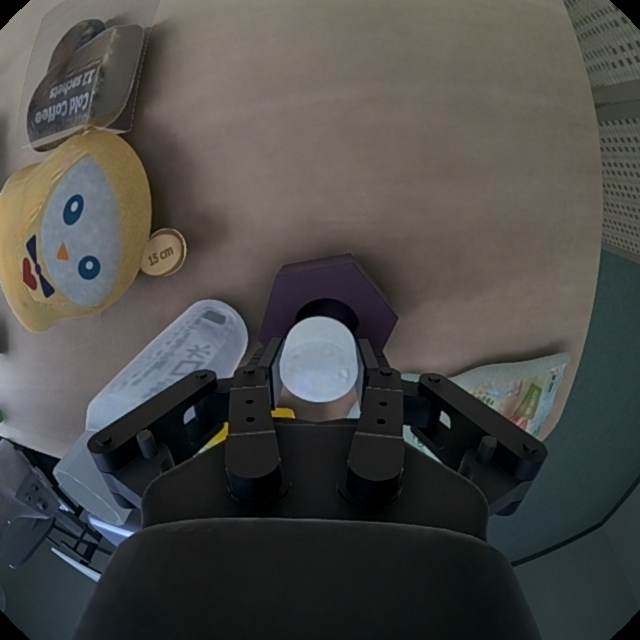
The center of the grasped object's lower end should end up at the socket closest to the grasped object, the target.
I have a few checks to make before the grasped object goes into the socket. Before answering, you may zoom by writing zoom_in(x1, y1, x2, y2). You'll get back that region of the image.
zoom_in(230, 260, 380, 410)
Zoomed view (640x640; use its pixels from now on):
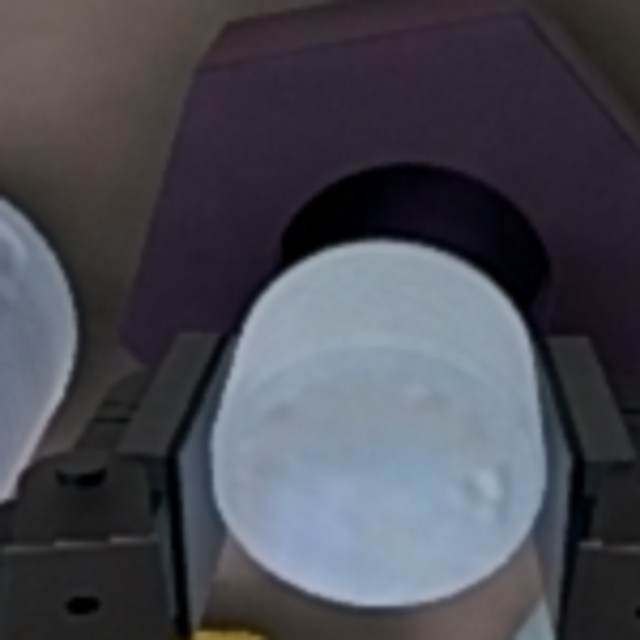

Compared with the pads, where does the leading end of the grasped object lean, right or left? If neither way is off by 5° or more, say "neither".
neither

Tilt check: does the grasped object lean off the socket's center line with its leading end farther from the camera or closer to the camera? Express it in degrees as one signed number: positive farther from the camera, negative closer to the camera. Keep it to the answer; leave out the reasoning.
-1

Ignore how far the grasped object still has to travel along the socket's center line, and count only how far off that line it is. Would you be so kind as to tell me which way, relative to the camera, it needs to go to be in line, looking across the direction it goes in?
Toward the camera
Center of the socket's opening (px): (410, 299)
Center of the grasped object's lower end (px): (385, 371)
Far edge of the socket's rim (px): (399, 422)
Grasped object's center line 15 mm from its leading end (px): (380, 437)
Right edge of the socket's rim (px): (554, 311)
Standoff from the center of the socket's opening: 1.21 cm
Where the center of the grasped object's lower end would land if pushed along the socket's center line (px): (390, 327)
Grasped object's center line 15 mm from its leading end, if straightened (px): (379, 435)
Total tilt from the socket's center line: 1°
